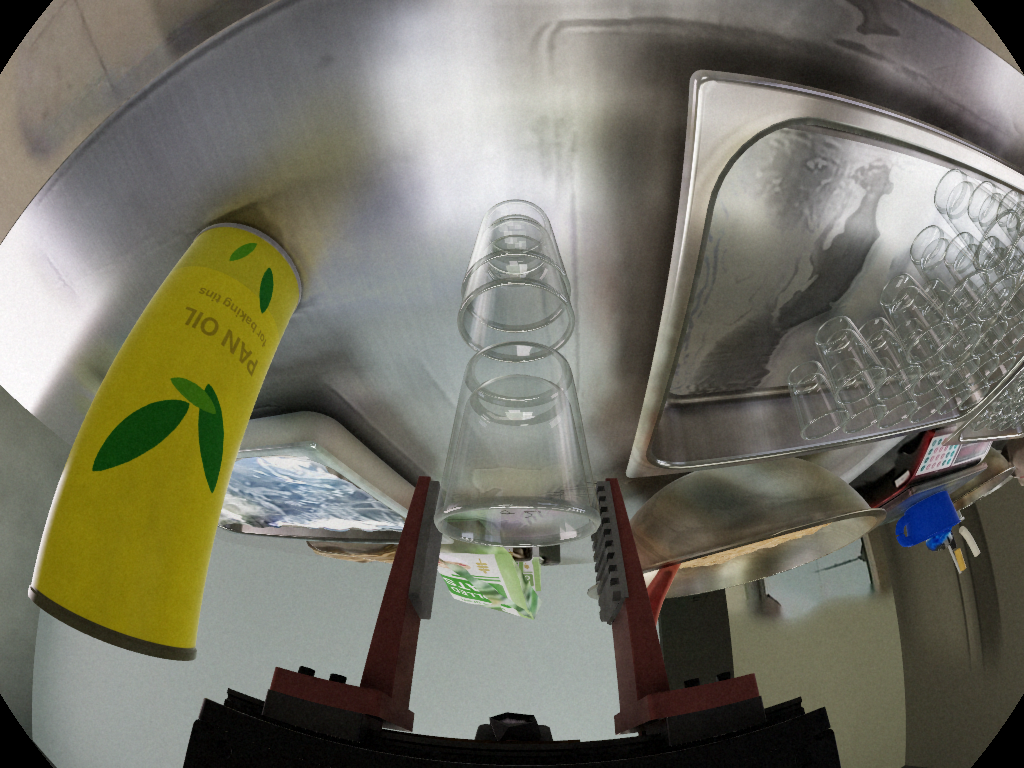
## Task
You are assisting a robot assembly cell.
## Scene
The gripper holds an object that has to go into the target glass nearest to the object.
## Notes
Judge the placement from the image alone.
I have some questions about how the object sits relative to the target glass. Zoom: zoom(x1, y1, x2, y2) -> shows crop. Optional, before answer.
zoom(350, 230, 740, 620)
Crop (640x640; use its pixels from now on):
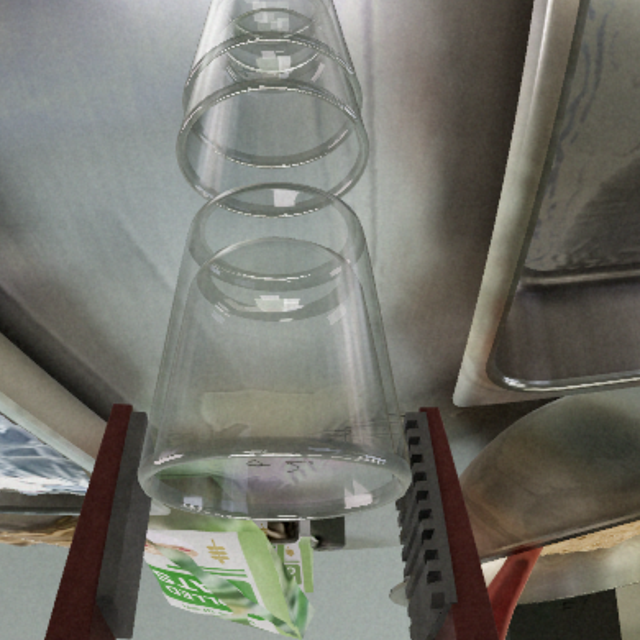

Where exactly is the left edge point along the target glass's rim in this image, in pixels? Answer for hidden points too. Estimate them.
x=183, y=160

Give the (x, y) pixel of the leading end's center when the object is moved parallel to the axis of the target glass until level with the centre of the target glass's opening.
x=275, y=140

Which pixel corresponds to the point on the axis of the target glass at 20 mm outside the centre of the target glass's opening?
x=272, y=217

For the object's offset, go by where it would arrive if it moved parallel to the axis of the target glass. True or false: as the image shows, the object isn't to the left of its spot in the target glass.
True

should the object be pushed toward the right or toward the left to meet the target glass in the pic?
toward the left

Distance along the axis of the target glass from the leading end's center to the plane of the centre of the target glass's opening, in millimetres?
30.7 mm

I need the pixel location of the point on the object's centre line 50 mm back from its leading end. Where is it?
x=275, y=443

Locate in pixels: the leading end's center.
x=276, y=234

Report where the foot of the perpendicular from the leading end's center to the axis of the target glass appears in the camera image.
x=272, y=252

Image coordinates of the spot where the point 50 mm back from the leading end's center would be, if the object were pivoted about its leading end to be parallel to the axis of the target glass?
x=277, y=441

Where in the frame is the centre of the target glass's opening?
x=272, y=159

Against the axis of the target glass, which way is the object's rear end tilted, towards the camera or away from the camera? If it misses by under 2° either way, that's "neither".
neither

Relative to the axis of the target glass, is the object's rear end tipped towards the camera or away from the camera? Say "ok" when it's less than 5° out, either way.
ok

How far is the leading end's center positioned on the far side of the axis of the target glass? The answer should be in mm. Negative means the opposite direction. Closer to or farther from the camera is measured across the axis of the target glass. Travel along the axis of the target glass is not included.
-6.9

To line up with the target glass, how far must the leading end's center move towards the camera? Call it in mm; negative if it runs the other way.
-6.9

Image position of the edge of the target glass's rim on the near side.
x=272, y=90
